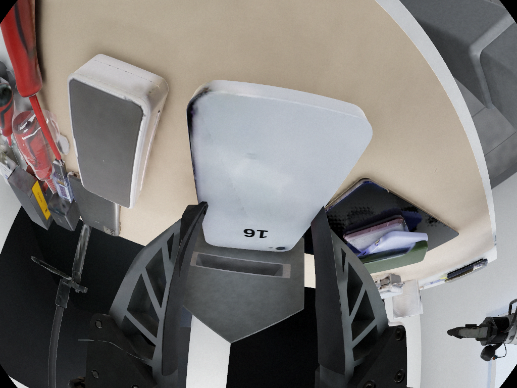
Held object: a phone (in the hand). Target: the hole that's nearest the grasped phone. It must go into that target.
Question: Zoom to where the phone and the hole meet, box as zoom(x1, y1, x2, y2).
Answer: zoom(20, 0, 320, 300)
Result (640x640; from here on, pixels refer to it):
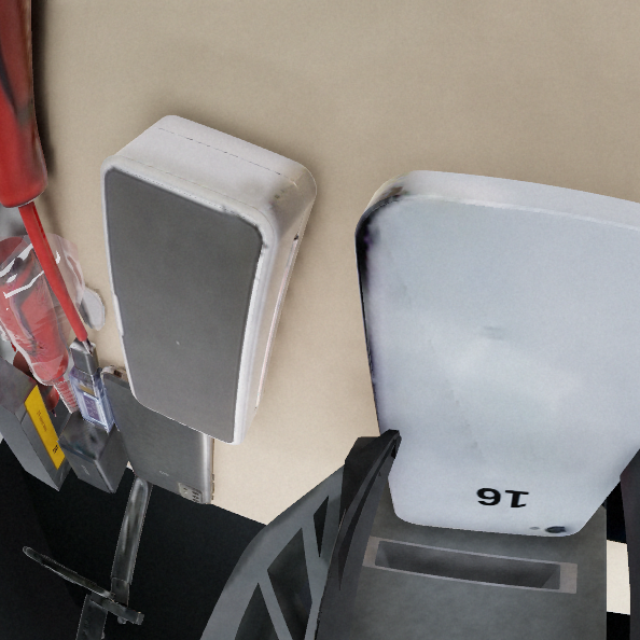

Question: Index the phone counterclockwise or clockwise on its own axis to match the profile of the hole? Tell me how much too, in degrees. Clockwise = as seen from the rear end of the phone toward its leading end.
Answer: Clockwise, 3°

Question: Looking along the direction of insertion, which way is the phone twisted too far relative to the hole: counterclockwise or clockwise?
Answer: counterclockwise

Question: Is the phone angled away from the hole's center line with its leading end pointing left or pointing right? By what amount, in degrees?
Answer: Left, 1°

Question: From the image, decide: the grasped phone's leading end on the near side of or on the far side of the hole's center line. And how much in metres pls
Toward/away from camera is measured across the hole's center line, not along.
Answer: Far side, 0.0161 m

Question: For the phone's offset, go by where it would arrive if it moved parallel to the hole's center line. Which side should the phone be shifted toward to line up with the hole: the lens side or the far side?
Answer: the lens side

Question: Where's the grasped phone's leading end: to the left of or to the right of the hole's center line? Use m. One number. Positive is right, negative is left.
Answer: 0.0026

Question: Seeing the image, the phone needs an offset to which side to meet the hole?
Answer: The left

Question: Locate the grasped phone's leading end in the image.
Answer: (486, 520)

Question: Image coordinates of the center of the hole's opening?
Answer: (468, 566)

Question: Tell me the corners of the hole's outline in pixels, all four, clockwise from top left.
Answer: (379, 540), (560, 564), (559, 589), (374, 565)

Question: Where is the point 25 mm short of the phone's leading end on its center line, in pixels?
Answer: (495, 489)

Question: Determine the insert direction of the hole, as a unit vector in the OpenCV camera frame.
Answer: [-0.13, 0.57, 0.81]

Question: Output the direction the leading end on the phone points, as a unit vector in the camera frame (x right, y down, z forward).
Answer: [-0.14, 0.56, 0.81]

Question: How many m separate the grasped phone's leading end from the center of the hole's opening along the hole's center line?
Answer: 0.0024 m

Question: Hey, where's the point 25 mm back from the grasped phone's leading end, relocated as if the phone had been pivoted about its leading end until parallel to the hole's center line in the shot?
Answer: (494, 488)

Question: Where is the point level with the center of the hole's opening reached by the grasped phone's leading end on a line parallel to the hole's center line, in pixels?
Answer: (486, 523)
